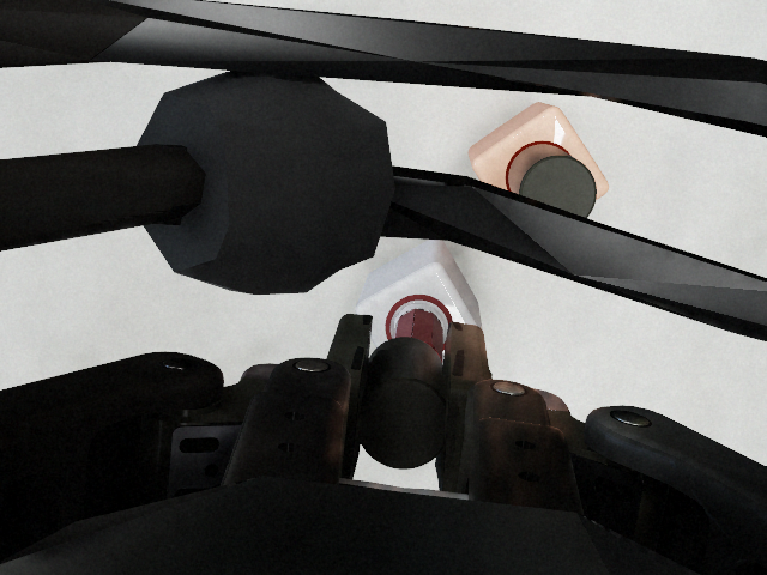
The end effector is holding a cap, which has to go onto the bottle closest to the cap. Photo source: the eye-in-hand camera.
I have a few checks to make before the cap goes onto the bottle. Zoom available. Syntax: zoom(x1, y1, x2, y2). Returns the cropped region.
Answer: zoom(300, 280, 500, 480)
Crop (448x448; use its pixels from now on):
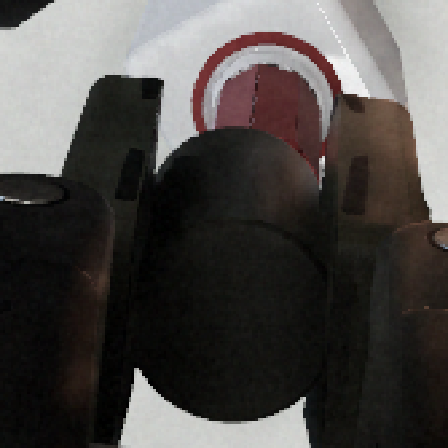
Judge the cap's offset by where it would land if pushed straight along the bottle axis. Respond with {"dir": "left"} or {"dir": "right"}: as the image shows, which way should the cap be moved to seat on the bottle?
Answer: {"dir": "right"}
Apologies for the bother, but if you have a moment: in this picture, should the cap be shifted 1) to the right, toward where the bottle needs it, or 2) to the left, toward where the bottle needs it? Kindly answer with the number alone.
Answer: 1
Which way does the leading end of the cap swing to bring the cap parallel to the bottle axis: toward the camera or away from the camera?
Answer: Toward
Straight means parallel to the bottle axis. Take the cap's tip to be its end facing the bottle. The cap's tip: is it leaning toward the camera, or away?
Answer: away
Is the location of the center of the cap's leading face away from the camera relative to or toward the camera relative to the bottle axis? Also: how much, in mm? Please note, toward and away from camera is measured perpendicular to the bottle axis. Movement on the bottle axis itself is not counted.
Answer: Toward, 3 mm
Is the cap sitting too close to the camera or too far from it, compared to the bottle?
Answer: Too close
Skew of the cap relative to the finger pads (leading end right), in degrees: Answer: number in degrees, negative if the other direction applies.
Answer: -0.3
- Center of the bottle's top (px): (260, 188)
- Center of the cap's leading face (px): (234, 212)
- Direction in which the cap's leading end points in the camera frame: [0.03, -0.15, 0.99]
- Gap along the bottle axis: 19 mm
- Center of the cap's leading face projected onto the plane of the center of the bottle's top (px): (242, 155)
